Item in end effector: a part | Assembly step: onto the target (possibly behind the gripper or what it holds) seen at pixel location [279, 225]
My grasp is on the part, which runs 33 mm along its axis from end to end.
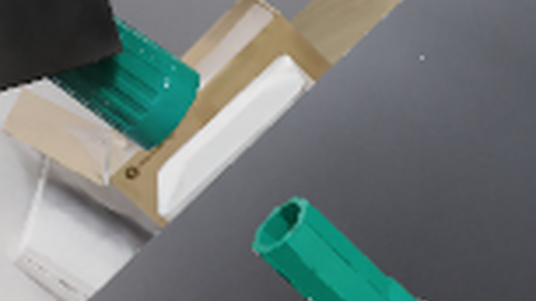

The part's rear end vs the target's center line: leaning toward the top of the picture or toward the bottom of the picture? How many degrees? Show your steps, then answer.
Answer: Leading end at (171, 111)
10 mm back along its center line: (127, 79)
If it were straight, that would be at (132, 73)
The difference has a component of 7.9 px toward the bottom of the picture
At about 5.62 px/mm, that's 7.9 / 5.62 = 1.4 mm
Its rear end leans asin(1.4 / 10) = 8° that way, so its leading end points toward the top of the picture
Answer: 8° down
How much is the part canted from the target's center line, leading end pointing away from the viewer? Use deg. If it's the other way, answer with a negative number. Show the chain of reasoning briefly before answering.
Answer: If it were straight, the part would be seen about 77° from end-on
It's seen about 74° from end-on
Its rear end leans 77 - 74 = 3° toward the viewer, so its leading end points away from the viewer
Answer: 3
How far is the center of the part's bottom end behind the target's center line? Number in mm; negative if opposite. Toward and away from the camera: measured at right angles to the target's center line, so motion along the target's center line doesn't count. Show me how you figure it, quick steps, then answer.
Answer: Leading end at (171, 111), target at (279, 225)
Gap along the axis ≈ 26.0 mm
Pushed straight on, it lands at (271, 205)
Its miss has a component of 19.7 px away from the viewer
Scale that way ≈ 2.24 px/mm
Offset = 19.7 / 2.24 = 8.8 mm
Answer: 8.8
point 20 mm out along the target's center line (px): (199, 149)
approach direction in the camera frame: [0.72, 0.68, 0.17]
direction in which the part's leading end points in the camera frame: [0.80, 0.56, 0.22]
